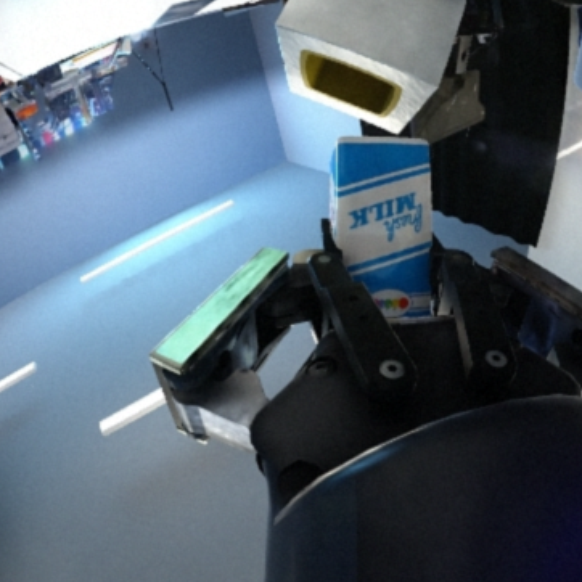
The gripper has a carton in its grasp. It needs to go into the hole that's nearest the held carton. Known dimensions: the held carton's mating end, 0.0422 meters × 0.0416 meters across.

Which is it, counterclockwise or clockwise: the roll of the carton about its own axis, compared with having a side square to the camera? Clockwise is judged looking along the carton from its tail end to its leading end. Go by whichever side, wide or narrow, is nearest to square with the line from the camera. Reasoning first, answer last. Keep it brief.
Across its leading end, its midline runs from (332, 147) to (415, 149)
Square to the camera, that would run from (333, 149) to (417, 147)
So it's rolled about 11° clockwise
So: Clockwise

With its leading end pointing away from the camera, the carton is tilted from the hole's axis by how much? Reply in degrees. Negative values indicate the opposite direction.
+3

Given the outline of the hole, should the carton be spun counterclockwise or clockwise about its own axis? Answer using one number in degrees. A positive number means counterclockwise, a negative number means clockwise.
+2

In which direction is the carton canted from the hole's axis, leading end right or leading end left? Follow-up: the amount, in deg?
Left, 23°

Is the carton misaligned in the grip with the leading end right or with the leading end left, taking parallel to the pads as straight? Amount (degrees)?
0°

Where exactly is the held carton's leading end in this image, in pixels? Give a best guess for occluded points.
(375, 148)

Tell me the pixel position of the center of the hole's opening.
(347, 86)

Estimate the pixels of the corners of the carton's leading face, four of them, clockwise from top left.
(336, 134), (429, 138), (404, 159), (329, 157)

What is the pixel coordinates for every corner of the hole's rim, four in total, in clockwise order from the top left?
(303, 50), (399, 87), (382, 117), (307, 87)

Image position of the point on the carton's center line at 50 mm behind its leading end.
(377, 259)

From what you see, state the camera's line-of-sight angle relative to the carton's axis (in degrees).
75°

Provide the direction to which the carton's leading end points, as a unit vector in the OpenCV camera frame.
[0.00, -1.00, 0.01]

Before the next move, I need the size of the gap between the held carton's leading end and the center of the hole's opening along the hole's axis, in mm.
22.8 mm

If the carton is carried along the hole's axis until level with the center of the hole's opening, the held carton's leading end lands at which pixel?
(392, 105)

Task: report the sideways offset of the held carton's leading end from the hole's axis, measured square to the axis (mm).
22.2 mm
